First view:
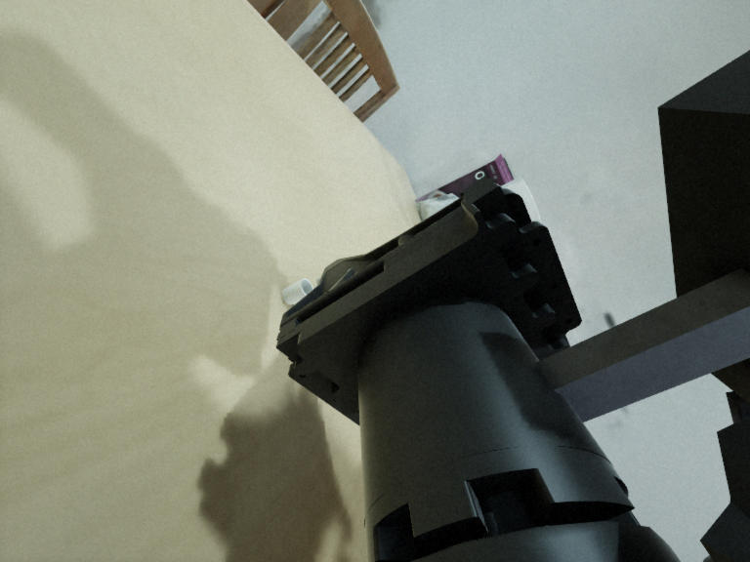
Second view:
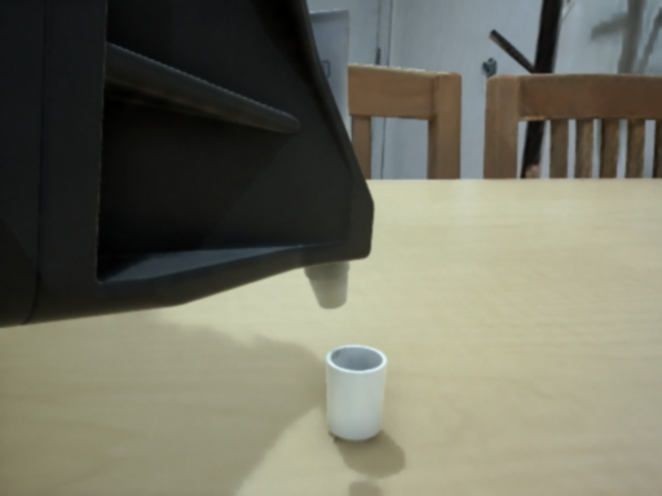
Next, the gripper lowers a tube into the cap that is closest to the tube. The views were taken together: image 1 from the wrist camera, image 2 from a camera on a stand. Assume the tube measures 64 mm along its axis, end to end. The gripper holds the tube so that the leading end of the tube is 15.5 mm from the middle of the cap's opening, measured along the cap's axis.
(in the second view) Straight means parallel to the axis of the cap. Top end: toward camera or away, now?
toward
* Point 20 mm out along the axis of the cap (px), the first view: (328, 278)
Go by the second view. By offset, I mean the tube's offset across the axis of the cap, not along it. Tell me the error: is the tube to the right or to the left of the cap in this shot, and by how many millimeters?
To the left, 6.3 millimeters
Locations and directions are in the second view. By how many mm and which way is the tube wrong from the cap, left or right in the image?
6.3 mm left
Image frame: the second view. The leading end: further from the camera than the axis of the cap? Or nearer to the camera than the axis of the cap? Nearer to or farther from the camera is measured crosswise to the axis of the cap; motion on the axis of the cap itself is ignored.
Nearer
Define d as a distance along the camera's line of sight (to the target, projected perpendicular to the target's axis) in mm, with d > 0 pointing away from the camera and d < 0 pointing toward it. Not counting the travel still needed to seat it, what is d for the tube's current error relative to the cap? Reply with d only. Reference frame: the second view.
-2.8
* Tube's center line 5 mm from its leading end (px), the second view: (329, 284)
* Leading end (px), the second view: (332, 302)
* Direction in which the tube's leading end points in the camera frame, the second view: [0.13, 0.89, 0.44]
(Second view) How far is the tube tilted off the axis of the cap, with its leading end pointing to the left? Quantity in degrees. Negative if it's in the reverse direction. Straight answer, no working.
-9
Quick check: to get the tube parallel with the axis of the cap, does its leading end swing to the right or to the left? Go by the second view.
Left
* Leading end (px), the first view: (319, 282)
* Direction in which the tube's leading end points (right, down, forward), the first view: [-0.82, 0.20, 0.54]
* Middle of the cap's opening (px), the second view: (356, 358)
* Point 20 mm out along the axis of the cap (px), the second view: (360, 282)
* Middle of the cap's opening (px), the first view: (307, 287)
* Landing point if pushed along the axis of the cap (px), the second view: (330, 362)
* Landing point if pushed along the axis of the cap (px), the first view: (302, 290)
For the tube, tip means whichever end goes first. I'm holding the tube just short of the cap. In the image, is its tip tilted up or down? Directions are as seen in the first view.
Up
